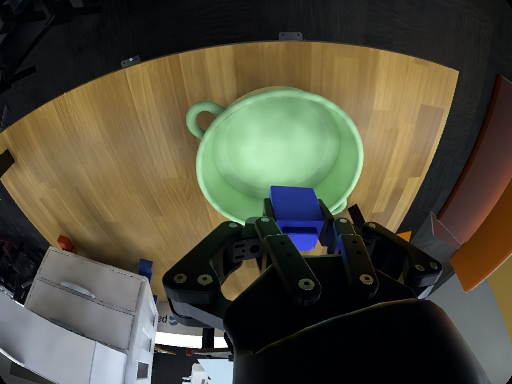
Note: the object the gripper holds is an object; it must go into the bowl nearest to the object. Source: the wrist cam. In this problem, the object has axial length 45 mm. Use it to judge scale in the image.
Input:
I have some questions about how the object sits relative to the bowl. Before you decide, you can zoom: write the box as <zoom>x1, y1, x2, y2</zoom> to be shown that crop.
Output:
<zoom>160, 30, 450, 320</zoom>
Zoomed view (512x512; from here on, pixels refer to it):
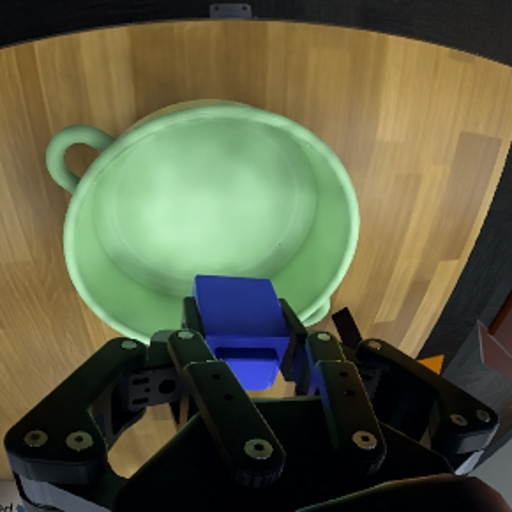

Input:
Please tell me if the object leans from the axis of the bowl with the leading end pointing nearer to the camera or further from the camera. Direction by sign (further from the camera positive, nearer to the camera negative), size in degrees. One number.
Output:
5

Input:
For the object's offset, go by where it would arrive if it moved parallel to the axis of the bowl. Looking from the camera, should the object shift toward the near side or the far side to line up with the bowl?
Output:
Near side

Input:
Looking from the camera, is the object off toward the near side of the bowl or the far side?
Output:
Far side

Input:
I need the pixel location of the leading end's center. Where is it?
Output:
(227, 302)

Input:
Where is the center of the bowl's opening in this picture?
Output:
(217, 259)

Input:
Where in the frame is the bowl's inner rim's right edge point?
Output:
(352, 230)

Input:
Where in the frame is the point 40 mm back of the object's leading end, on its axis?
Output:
(241, 365)

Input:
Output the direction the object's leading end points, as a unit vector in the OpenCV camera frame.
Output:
[-0.03, -0.60, 0.80]

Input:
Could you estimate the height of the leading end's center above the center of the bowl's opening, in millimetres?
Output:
24.2 mm

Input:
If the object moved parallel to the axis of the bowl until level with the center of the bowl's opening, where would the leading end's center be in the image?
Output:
(220, 269)

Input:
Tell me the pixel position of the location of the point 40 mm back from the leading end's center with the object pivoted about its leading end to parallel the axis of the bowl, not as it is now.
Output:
(241, 371)
